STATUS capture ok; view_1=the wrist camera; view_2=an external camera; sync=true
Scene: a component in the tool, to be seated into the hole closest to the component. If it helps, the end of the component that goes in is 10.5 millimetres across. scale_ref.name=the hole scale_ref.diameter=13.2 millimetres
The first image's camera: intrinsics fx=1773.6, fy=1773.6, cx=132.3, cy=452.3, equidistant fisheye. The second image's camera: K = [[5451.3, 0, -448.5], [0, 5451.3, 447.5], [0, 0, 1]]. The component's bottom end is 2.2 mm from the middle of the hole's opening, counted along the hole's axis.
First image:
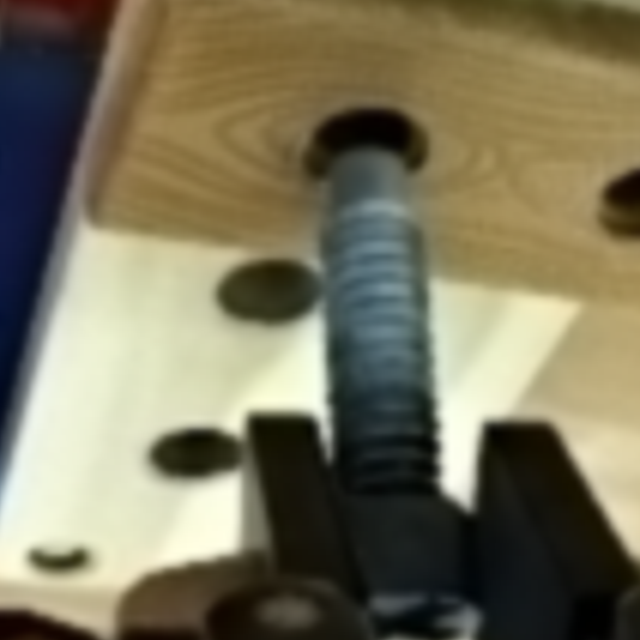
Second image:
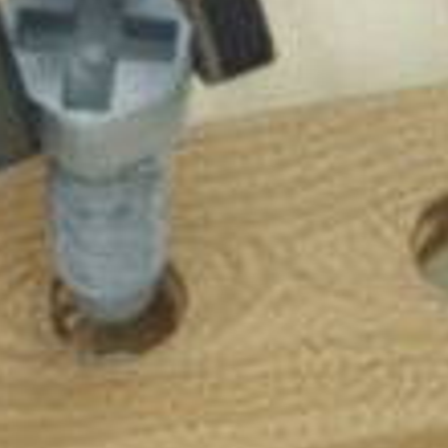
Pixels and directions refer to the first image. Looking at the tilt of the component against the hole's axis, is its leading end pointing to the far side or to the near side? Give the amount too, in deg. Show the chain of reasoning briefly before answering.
Leading end at [366, 166]
50 mm back along its center line: [393, 604]
If it were straight, that would be at [423, 578]
The difference has a component of 26.1 px to the far side
At about 4.71 px/mm, that's 26.1 / 4.71 = 5.5 mm
Its tail end leans asin(5.5 / 50) = 6° that way, so its leading end points to the near side
Final answer: 6° to the near side
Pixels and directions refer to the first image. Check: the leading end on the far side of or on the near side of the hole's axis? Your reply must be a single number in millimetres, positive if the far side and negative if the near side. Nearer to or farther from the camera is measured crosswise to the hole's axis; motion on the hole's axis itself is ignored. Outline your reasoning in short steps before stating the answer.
The first image: leading end at [366, 166], hole at [364, 152]
The second image: leading end at [112, 287], hole at [115, 299]
Let g be the gap along the axis, d the offset away from the first image's camera, and s the offset to the right in the first image
s ≈ -0.1 mm
In the first image it looks 1.6 mm out along the axis: 0.76 g + 0.65 d = 1.6
In the second image it looks 1.2 mm out along the axis: 0.55 g - 0.71 d + 0.45 s = 1.2
Solving: g = 2.2 mm, d = -0.1 mm
Final answer: -0.1
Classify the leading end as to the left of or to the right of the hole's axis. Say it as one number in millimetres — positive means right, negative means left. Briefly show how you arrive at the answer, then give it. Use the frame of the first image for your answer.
Leading end at [366, 166], hole at [364, 152]
Gap along the axis ≈ 2.2 mm
Pushed straight in, it lands at [363, 151]
Its miss has a component of 1.0 px left
Scale that way ≈ 9.16 px/mm
Offset = 1.0 / 9.16 = 0.1 mm
Final answer: -0.1
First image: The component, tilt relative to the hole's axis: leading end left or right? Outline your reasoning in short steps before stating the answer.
Leading end at [366, 166]
50 mm back along its center line: [393, 604]
If it were straight, that would be at [423, 578]
The difference has a component of 33.7 px left
At about 10.59 px/mm, that's 33.7 / 10.59 = 3.2 mm
Its tail end leans asin(3.2 / 50) = 4° that way, so its leading end points right
Final answer: right
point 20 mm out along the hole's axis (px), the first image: [386, 299]
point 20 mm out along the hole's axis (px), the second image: [106, 186]
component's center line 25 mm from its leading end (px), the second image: [104, 172]
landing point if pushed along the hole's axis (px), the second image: [113, 299]
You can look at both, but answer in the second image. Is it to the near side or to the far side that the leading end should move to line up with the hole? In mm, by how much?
0.1 mm to the near side
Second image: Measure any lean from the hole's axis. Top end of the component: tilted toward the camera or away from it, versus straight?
Toward
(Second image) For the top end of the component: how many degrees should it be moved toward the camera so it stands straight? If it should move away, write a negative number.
-7°
